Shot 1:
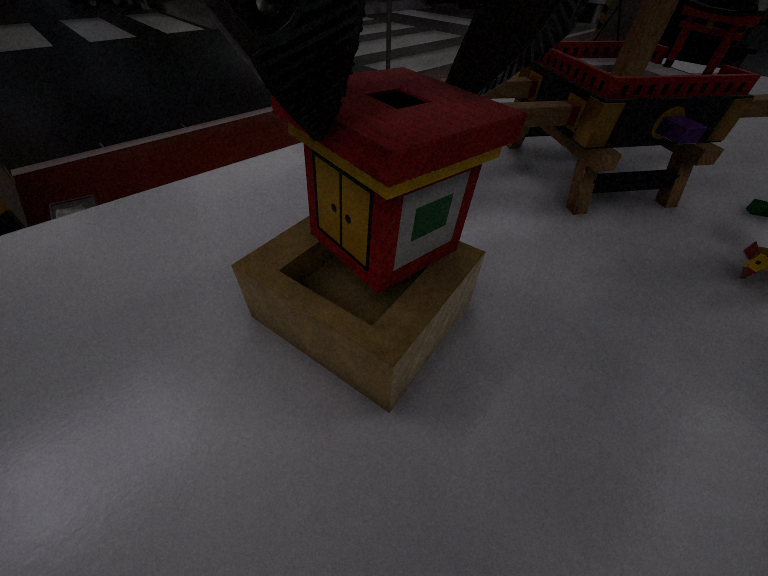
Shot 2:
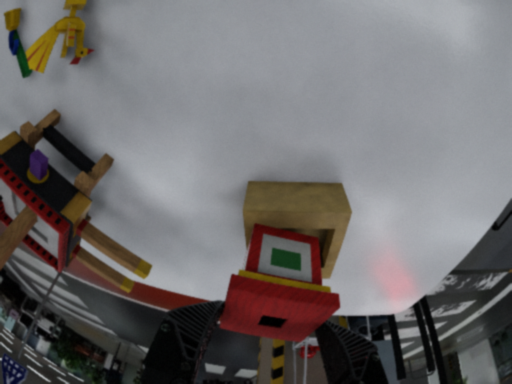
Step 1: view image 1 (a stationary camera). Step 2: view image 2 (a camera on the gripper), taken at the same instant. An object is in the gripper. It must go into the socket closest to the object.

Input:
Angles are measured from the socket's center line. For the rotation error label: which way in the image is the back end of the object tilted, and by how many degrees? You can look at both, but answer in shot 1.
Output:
Right, 3°

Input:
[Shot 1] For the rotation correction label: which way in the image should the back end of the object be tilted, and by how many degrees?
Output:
Left, 3°

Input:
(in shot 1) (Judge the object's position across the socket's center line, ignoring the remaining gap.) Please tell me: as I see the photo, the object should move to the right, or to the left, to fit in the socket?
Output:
To the left

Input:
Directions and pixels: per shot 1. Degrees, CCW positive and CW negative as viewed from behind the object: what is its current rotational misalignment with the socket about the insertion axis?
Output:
-14°

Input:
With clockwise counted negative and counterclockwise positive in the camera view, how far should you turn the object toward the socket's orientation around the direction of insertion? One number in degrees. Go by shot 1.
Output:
+14°

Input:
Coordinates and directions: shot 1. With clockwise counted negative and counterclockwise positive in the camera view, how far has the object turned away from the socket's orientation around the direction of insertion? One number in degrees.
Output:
-14°

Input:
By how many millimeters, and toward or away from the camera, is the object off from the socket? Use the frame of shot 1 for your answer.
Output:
13.7 mm away from the camera.

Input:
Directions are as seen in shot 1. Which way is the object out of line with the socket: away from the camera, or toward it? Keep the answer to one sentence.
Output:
It is out of line away from the camera.

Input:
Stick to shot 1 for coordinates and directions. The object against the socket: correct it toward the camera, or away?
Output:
toward the camera
